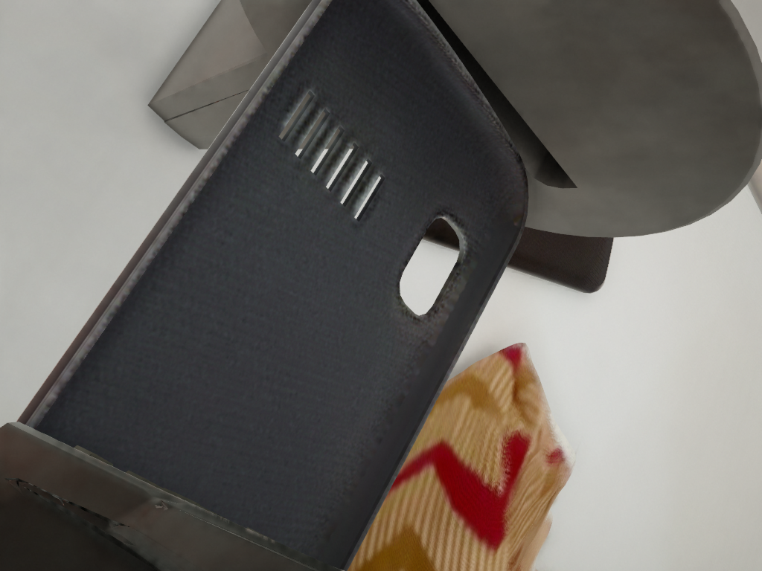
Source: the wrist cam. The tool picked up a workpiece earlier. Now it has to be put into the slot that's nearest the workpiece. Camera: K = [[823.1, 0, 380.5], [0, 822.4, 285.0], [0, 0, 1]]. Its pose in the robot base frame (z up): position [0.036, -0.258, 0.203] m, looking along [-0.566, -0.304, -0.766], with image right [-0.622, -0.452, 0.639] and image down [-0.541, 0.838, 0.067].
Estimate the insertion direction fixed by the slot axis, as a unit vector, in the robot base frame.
[0.00, -1.00, 0.00]
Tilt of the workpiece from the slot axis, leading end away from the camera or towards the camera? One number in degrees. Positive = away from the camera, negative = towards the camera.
1
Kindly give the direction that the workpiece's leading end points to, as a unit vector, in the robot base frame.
[-0.03, -1.00, 0.01]
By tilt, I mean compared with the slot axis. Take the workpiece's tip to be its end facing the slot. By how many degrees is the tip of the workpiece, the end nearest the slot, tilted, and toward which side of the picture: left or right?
2° to the right
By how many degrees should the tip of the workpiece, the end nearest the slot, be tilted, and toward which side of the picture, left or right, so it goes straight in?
2° to the left
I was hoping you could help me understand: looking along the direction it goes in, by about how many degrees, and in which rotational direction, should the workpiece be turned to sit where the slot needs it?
5° counterclockwise
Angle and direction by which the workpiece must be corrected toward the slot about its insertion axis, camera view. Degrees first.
5° counterclockwise
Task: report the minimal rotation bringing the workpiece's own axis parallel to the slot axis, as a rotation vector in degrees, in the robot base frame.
[0, 0, 2]
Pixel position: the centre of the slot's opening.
(470, 79)
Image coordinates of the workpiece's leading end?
(459, 78)
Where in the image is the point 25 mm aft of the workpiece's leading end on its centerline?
(380, 209)
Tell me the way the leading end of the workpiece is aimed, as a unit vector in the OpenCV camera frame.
[0.48, -0.82, 0.32]
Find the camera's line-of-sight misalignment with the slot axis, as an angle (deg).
57
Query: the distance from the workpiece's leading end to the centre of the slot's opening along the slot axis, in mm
0.7
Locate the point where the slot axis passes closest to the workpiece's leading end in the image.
(469, 82)
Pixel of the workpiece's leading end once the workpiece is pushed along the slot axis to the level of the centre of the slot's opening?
(461, 74)
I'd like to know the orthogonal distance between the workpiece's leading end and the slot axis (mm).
1.6
